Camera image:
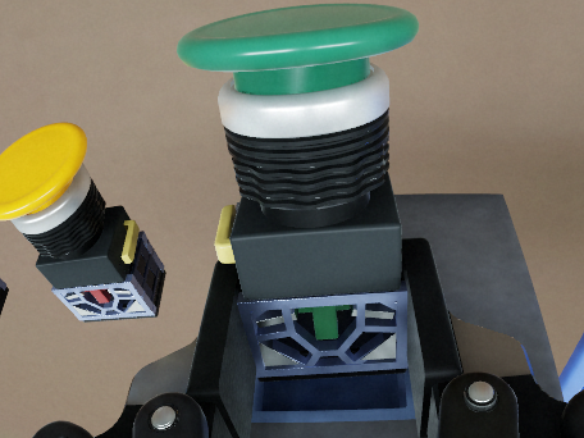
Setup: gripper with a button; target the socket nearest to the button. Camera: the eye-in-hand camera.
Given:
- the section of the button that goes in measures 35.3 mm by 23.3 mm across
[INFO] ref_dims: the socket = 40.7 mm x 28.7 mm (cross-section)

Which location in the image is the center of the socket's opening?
(323, 360)
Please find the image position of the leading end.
(331, 346)
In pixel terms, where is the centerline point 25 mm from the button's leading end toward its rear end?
(322, 264)
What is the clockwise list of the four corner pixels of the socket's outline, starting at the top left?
(251, 317), (399, 312), (407, 407), (240, 411)
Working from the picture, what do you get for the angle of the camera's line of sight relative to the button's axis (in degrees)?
44
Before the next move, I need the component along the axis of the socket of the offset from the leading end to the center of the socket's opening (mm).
5
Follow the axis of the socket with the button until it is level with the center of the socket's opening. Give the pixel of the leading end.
(332, 357)
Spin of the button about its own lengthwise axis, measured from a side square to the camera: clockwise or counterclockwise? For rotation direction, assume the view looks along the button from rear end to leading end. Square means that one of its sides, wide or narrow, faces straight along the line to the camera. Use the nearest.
clockwise
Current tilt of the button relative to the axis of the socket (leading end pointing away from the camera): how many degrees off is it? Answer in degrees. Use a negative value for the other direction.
-11
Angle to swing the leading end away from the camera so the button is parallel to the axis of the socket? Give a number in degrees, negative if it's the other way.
11
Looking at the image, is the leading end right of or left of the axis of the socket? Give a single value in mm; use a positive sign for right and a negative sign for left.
2
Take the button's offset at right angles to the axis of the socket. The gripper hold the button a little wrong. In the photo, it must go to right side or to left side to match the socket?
Left side
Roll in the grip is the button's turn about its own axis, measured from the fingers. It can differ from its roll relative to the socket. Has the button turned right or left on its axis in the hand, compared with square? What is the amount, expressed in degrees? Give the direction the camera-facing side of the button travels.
0°
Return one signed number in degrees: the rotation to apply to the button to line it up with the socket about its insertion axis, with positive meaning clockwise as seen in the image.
2
